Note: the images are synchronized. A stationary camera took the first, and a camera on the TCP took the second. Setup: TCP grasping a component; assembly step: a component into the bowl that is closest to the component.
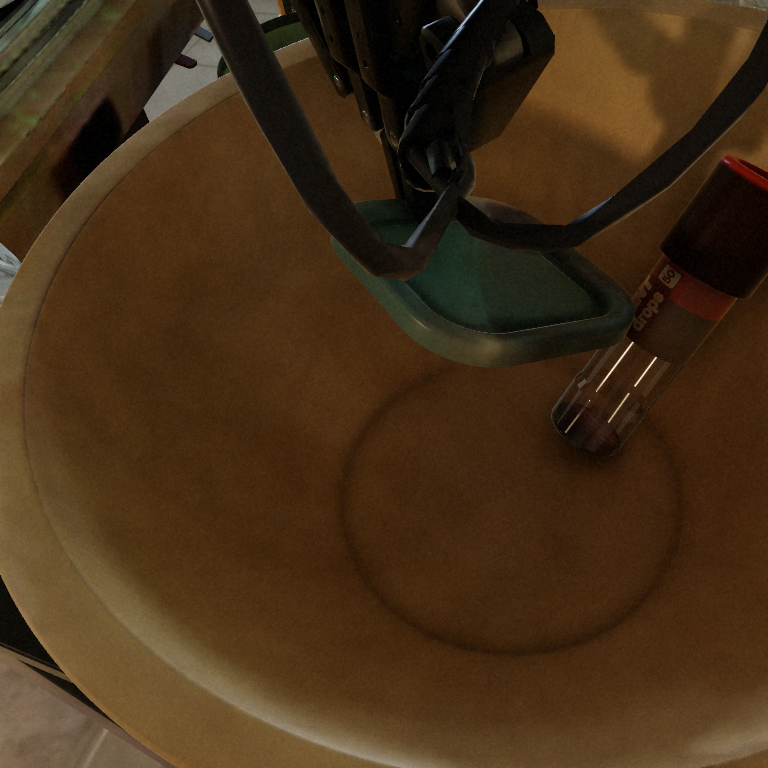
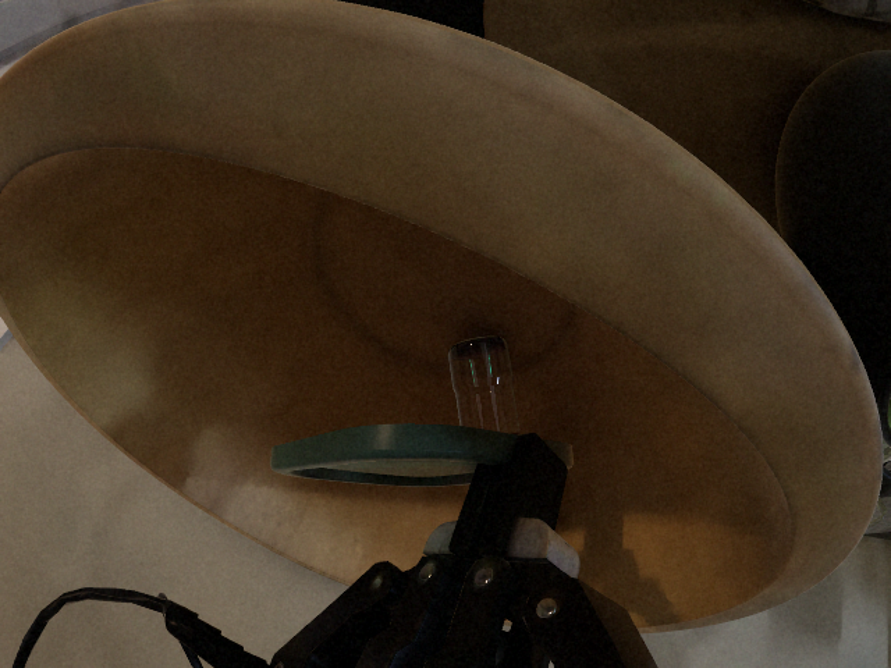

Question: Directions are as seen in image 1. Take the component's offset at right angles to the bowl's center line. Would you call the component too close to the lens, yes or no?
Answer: No
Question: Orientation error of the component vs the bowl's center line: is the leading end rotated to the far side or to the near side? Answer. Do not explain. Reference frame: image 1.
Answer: Near side
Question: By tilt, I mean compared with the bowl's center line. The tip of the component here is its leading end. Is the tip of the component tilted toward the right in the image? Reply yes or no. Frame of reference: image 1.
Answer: no
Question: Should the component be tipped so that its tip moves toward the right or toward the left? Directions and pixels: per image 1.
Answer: Its tip should move toward the right.
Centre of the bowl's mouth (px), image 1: (504, 372)
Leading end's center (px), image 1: (478, 278)
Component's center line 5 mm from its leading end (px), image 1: (483, 266)
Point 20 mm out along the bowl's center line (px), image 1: (502, 334)
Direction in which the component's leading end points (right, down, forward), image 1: [-0.23, 0.76, 0.60]
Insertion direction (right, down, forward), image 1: [0.15, 0.62, 0.77]
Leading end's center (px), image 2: (420, 455)
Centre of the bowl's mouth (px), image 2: (382, 407)
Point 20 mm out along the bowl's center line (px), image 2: (363, 447)
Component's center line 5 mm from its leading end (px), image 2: (420, 469)
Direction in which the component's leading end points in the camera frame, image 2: [-0.02, -0.91, 0.41]
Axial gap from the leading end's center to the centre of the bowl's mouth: 21 mm
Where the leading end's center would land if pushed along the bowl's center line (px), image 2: (437, 407)
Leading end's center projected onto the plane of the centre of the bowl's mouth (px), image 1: (481, 319)
